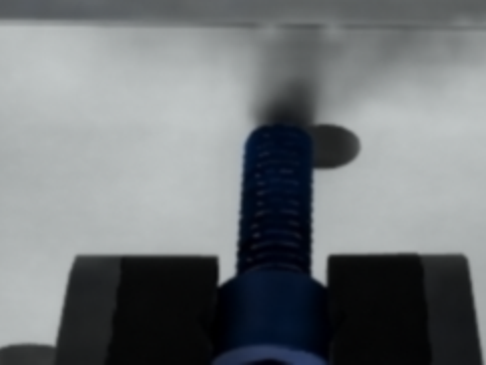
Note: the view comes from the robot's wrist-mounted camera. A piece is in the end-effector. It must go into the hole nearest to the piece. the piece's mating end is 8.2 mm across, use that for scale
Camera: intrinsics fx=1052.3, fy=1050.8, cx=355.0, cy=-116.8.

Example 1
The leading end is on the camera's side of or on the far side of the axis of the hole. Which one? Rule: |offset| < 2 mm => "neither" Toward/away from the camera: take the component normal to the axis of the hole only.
camera's side
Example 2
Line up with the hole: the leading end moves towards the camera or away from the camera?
away
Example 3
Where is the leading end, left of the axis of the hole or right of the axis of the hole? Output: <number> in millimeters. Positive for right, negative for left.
-5.5
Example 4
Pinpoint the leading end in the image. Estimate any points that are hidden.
[279, 142]
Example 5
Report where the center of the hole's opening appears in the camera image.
[324, 147]
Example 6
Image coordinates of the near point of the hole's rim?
[324, 125]
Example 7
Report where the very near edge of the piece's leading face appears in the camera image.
[278, 120]
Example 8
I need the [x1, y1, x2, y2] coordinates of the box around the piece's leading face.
[244, 120, 313, 163]
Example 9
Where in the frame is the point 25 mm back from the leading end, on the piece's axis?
[270, 343]
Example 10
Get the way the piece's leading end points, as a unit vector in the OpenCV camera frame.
[-0.02, -0.63, 0.77]
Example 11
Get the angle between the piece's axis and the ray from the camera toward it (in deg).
53.0°
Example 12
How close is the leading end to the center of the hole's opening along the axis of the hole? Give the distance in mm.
2.4 mm
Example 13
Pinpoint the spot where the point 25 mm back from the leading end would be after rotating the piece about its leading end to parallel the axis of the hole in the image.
[273, 345]
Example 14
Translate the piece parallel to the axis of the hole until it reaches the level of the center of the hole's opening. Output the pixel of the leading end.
[279, 125]
